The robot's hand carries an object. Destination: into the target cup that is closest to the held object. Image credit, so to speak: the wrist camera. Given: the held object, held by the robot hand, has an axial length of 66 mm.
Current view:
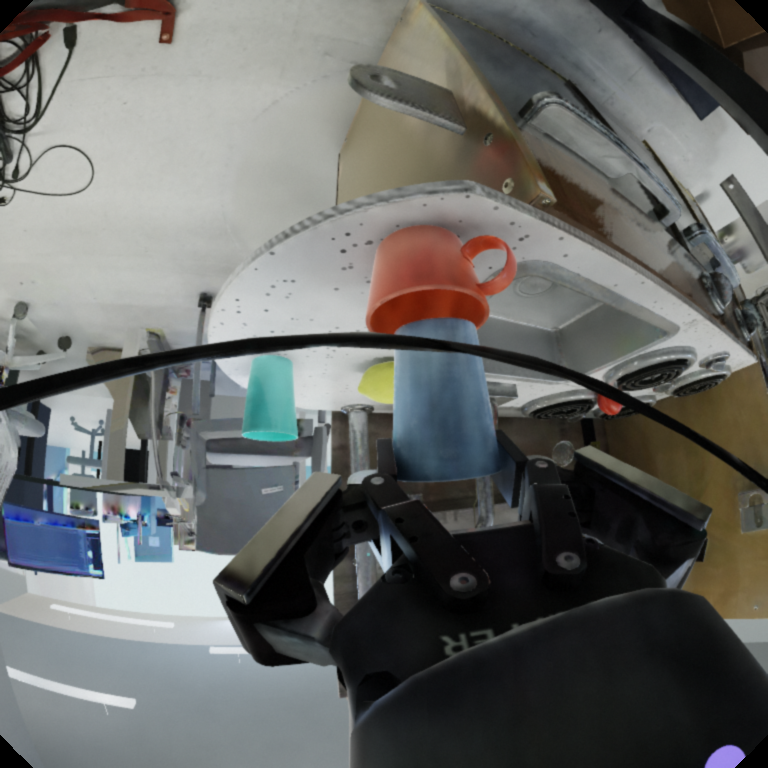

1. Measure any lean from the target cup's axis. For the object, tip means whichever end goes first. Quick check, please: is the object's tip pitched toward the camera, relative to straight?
Yes
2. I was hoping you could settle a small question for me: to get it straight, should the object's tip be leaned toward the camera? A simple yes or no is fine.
No
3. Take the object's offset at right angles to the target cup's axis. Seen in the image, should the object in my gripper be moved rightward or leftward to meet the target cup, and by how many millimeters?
Leftward, 2.6 mm
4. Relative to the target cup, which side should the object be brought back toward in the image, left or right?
Left
